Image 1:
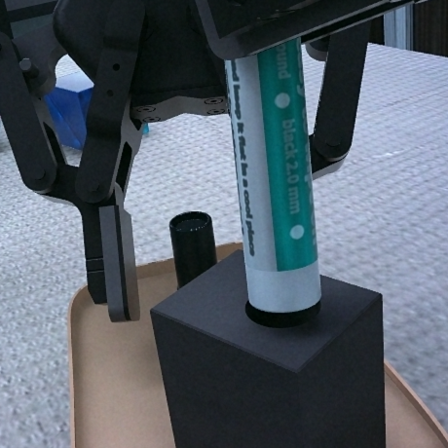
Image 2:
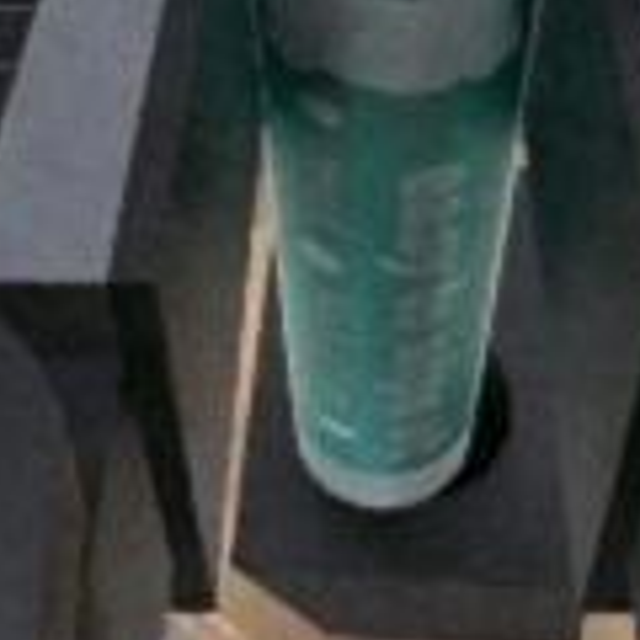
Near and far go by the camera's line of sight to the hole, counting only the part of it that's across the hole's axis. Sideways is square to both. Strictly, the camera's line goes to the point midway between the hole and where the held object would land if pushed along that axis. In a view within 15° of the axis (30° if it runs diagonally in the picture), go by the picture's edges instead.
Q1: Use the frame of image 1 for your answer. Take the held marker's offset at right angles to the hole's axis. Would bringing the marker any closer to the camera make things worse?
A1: Yes
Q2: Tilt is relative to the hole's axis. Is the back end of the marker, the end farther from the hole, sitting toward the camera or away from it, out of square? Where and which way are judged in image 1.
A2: Away from it
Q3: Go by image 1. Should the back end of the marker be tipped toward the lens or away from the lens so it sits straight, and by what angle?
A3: Toward the lens, 10.4°
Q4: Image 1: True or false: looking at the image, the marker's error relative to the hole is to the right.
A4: True
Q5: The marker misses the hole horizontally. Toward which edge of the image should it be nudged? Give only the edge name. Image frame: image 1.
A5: left
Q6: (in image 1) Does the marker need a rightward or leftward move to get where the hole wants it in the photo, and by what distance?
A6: Leftward, 0.7 mm
